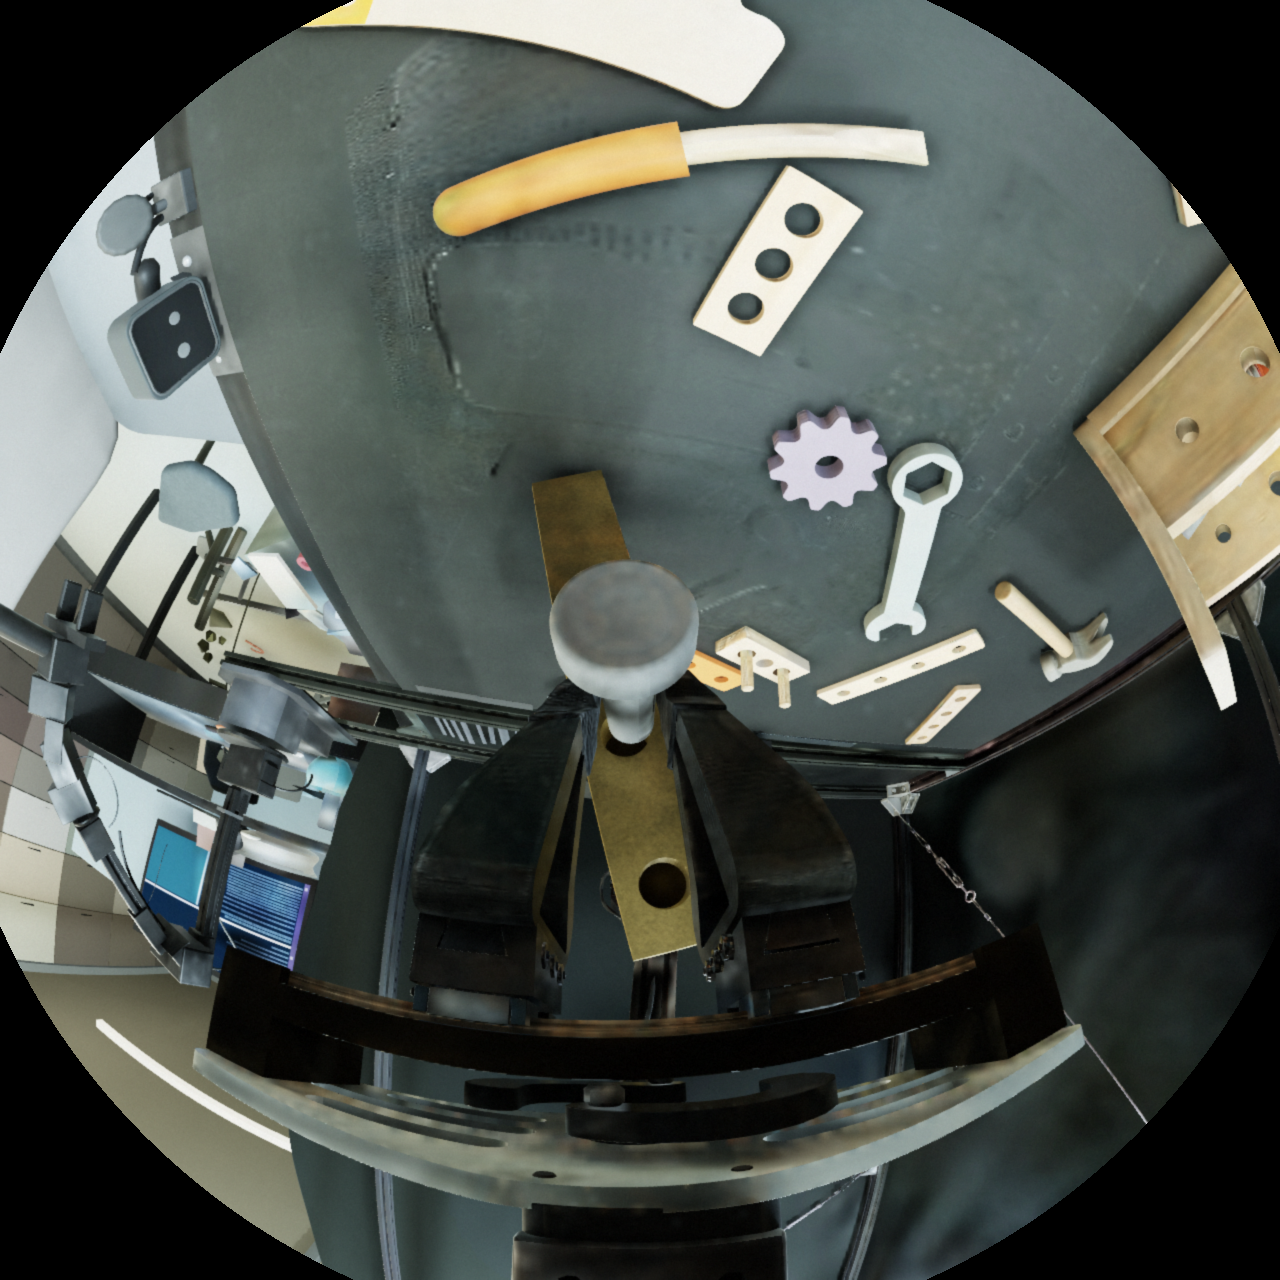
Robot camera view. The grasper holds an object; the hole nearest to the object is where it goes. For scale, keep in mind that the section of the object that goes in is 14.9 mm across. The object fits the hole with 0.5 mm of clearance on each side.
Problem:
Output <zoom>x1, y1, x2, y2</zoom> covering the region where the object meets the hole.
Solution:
<zoom>540, 600, 720, 780</zoom>
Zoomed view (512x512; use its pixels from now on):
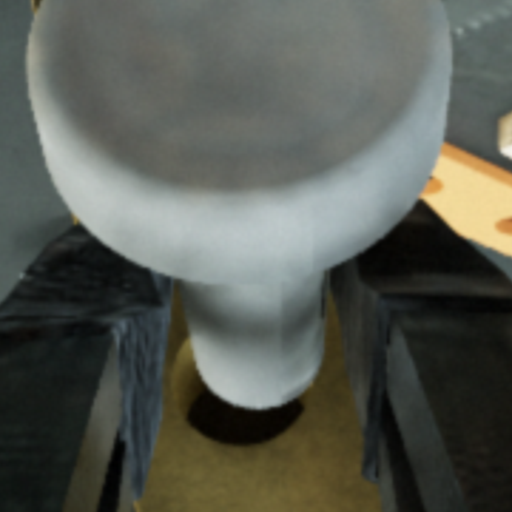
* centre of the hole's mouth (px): (241, 378)
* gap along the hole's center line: 8.0 mm
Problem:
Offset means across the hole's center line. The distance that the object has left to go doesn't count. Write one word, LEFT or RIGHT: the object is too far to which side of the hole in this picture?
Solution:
RIGHT
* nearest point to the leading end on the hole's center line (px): (239, 354)
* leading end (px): (258, 350)
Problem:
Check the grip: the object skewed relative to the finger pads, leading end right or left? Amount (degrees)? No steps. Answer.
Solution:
right, 1.9°
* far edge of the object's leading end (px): (254, 293)
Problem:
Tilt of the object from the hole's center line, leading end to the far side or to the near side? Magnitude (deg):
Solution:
near side, 4.2°
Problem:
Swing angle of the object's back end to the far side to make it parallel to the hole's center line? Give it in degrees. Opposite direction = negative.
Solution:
-4.2
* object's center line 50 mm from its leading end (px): (240, 74)
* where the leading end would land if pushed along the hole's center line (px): (260, 375)
